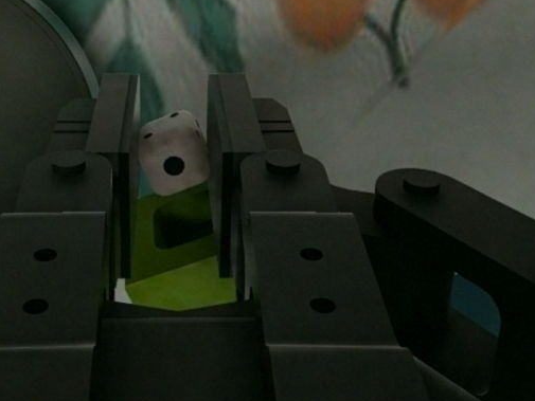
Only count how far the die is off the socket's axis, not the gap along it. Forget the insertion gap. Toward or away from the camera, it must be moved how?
Toward the camera

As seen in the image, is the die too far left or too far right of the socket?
Too far right

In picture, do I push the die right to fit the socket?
No

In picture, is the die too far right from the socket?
Yes

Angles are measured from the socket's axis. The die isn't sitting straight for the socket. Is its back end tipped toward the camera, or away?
Away

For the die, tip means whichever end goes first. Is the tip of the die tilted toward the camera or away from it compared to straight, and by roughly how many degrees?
Toward the camera, 10°

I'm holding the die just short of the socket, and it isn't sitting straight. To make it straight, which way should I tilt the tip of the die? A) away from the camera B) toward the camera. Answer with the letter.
A
